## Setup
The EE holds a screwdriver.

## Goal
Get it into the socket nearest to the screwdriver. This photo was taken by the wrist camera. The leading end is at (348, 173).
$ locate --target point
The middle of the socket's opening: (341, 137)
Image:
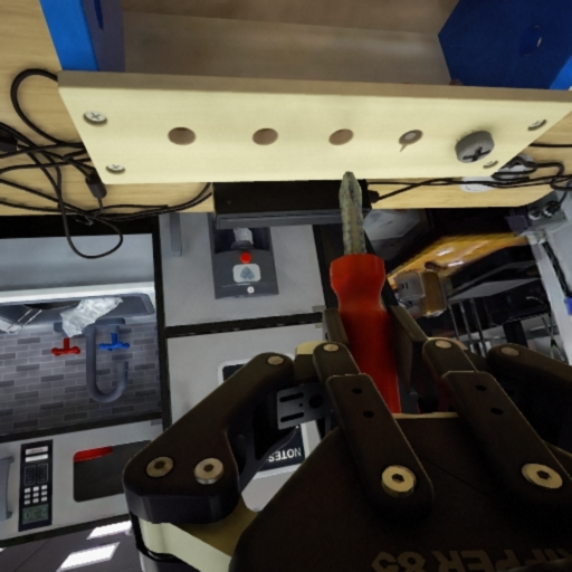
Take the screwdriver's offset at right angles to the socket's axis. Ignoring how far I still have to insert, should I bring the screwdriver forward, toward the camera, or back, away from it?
I should bring it forward.

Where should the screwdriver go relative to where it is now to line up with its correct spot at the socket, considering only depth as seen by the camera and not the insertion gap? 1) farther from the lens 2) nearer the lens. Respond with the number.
2

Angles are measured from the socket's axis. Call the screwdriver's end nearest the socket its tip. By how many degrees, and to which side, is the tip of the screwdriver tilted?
5° to the right

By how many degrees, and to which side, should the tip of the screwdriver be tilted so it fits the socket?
5° to the left

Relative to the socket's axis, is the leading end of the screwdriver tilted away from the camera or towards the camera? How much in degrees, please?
Away, 8 degrees

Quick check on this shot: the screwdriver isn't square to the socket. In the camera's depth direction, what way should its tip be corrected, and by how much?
Toward the camera, 8°
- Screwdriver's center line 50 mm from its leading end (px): (355, 260)
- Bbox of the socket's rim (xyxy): [329, 129, 352, 144]
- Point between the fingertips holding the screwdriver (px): (360, 326)
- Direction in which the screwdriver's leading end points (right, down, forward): [-0.01, -0.93, 0.37]
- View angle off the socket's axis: 55 degrees
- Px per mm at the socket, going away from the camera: 1.2
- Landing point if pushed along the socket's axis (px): (341, 141)
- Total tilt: 9 degrees
